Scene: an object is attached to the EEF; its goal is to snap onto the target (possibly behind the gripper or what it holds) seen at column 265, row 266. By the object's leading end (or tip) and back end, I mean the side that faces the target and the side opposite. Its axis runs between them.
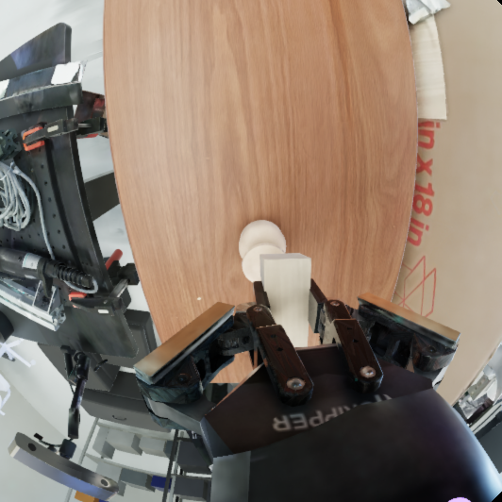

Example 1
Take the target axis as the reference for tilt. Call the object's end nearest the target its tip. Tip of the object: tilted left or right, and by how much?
Left by 4.6°
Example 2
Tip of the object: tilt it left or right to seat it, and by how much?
Right by 4.6°
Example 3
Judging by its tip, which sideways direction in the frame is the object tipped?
Left
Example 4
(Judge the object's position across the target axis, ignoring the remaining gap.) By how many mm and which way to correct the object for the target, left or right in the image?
7.7 mm left
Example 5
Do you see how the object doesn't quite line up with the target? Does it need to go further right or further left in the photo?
It needs to go further left.
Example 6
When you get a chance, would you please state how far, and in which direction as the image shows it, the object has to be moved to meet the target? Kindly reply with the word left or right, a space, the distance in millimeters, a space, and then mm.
left 7.7 mm
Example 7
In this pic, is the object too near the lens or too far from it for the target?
Too far
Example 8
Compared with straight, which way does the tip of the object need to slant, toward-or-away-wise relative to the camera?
Toward the camera
